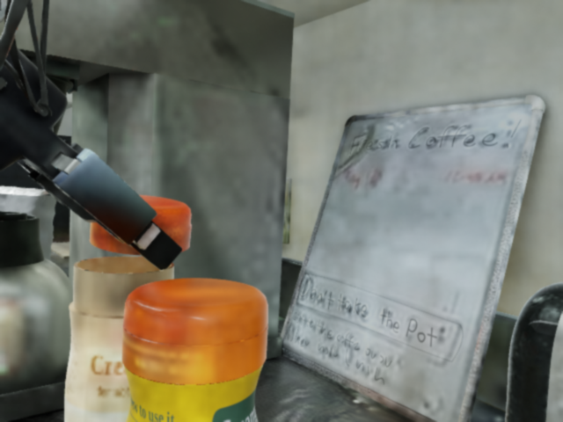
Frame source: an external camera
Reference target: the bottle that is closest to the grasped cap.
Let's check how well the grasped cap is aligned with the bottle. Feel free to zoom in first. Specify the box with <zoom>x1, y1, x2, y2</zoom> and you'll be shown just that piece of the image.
<zoom>0, 100, 230, 330</zoom>
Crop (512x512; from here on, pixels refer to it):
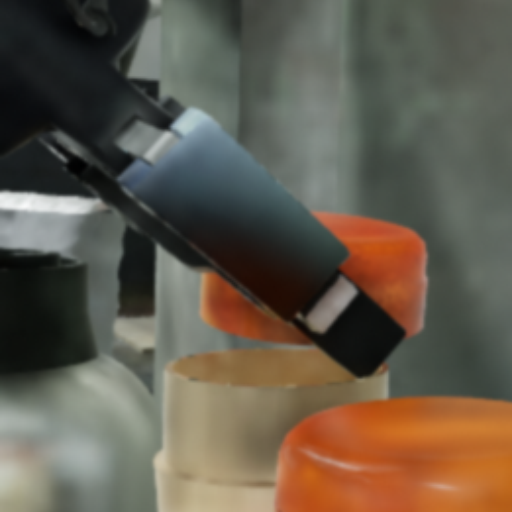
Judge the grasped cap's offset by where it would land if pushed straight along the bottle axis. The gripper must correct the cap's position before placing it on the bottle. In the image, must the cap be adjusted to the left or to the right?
To the left
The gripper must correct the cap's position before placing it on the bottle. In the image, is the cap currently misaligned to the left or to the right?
To the right
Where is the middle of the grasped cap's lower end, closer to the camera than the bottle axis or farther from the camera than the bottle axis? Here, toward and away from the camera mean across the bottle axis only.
Farther
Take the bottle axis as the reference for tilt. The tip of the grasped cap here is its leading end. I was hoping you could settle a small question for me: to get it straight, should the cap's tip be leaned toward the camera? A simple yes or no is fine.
Yes
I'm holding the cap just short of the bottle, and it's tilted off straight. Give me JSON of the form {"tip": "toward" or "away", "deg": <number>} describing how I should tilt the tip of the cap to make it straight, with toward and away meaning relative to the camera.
{"tip": "toward", "deg": 6}
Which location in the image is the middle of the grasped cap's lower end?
[314, 317]
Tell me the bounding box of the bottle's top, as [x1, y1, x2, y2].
[166, 348, 387, 386]
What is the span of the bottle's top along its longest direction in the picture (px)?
221 px
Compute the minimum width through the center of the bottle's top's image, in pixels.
38 px
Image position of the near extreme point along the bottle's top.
[277, 387]
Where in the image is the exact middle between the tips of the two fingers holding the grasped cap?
[348, 338]
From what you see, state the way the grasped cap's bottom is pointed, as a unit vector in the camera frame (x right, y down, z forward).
[-0.12, 0.98, 0.15]
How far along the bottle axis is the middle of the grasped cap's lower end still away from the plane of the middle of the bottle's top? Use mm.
12.4 mm
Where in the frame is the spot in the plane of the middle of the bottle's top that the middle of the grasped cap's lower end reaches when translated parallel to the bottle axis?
[313, 352]
